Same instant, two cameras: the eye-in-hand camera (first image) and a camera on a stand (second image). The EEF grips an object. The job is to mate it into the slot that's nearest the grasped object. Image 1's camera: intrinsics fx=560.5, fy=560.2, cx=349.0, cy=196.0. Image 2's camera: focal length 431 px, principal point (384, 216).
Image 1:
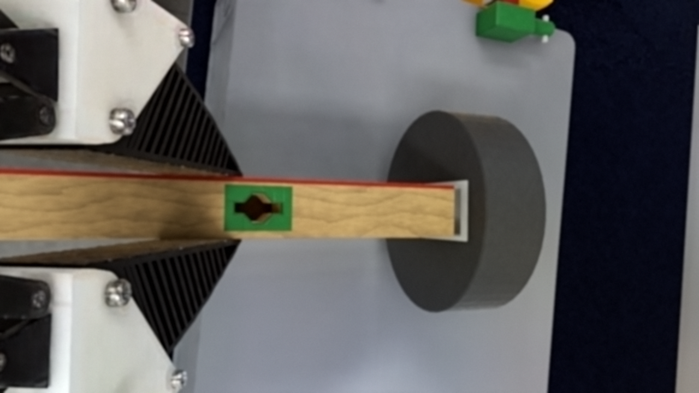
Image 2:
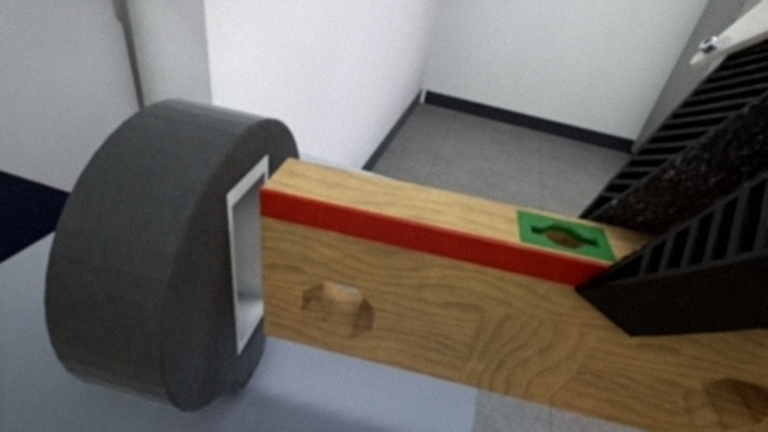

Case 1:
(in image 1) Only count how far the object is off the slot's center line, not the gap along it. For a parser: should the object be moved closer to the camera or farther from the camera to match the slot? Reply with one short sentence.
It should be moved farther from the camera.
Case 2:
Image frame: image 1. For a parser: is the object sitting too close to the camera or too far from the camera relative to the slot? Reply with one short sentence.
It is too close to the camera.
